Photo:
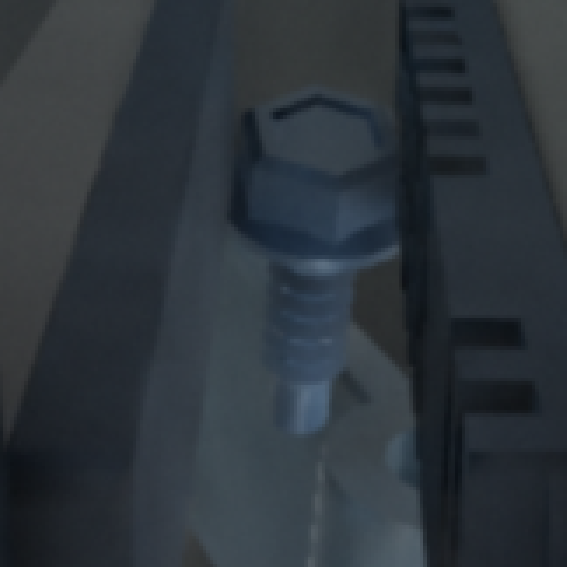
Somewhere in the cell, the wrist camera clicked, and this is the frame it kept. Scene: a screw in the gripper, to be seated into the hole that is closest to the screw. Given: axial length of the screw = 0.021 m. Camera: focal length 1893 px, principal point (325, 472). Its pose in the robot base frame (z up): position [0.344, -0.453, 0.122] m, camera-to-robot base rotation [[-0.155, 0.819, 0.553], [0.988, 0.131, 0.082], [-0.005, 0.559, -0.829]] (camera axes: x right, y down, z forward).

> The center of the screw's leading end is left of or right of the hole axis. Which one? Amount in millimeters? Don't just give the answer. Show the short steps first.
Leading end at (296, 433), hole at (450, 460)
Gap along the axis ≈ 2.4 mm
Pushed straight in, it lands at (292, 467)
Its miss has a component of 155.0 px left
Scale that way ≈ 17.09 px/mm
Offset = 155.0 / 17.09 = 9.1 mm
So: Left, 9.1 mm
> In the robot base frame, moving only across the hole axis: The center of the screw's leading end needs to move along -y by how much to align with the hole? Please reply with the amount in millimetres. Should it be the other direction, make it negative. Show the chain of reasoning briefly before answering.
Move right ≈ 9.1 mm, along [-0.06, 0.99, 0.09]
Move farther from the camera ≈ 2.9 mm, along [-0.01, 0.09, -1.00]
y: 9.1 × 0.99 + 2.9 × 0.09 = 9.3 mm
So: -9.3
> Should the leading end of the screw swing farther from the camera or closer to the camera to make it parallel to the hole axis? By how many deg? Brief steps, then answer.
If it were straight, the screw would be seen about 57° from end-on
It's seen about 47° from end-on
Its rear end leans 57 - 47 = 10° closer to the camera, so its leading end points farther from the camera
So: Closer, 10°
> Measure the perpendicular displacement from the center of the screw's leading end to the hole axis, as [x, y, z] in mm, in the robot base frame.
[-0.5, 9.3, -2.1]
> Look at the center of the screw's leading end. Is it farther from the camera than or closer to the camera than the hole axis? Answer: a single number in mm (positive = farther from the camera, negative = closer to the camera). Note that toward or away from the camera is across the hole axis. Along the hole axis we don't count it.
-2.9
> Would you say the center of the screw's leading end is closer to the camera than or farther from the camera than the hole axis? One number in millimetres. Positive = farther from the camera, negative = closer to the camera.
-2.9
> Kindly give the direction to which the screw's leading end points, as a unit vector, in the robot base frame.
[0.98, 0.07, -0.18]
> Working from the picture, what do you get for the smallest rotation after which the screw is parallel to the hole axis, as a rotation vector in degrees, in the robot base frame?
[1, -11, -1]
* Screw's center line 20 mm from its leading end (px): (325, 142)
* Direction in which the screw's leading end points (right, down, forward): [-0.08, 0.71, 0.70]
